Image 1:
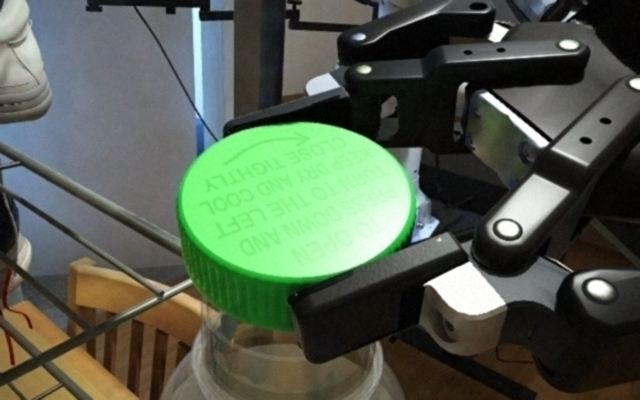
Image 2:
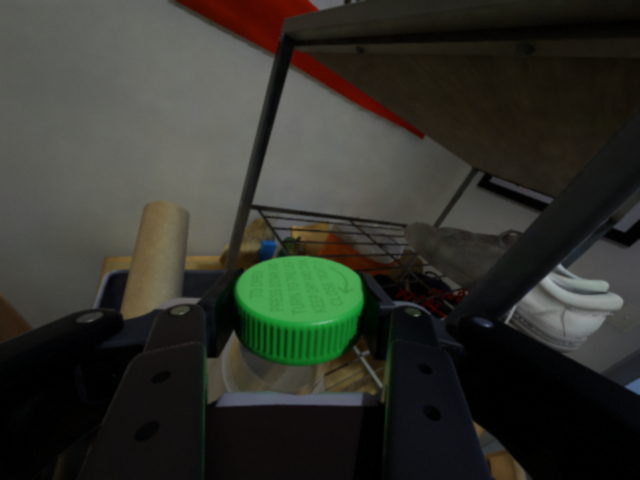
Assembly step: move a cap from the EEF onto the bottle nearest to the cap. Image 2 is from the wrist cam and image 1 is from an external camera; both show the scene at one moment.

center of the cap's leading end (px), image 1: (297, 234)
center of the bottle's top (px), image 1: (291, 299)
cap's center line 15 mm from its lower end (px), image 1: (297, 192)
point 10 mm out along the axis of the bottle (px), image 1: (293, 268)
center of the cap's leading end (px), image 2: (300, 312)
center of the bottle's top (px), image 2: (286, 338)
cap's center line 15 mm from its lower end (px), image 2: (302, 284)
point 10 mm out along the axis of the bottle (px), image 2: (293, 325)
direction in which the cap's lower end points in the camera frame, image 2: [-0.07, 0.94, 0.33]
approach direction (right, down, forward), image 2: [-0.38, 0.82, 0.43]
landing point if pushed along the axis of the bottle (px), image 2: (287, 339)
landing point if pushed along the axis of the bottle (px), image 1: (293, 298)
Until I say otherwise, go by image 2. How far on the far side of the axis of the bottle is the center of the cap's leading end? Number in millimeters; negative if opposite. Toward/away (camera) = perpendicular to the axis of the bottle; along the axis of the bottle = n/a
0
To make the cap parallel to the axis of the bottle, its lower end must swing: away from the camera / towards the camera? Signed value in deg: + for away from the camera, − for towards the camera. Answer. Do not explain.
3
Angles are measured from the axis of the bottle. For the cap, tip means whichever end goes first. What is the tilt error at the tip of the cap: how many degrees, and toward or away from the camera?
3° toward the camera
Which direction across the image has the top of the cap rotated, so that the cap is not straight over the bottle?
Left
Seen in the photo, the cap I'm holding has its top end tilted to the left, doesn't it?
Yes
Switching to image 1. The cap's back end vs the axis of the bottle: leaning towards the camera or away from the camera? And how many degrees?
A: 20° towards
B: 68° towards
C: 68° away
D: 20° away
A
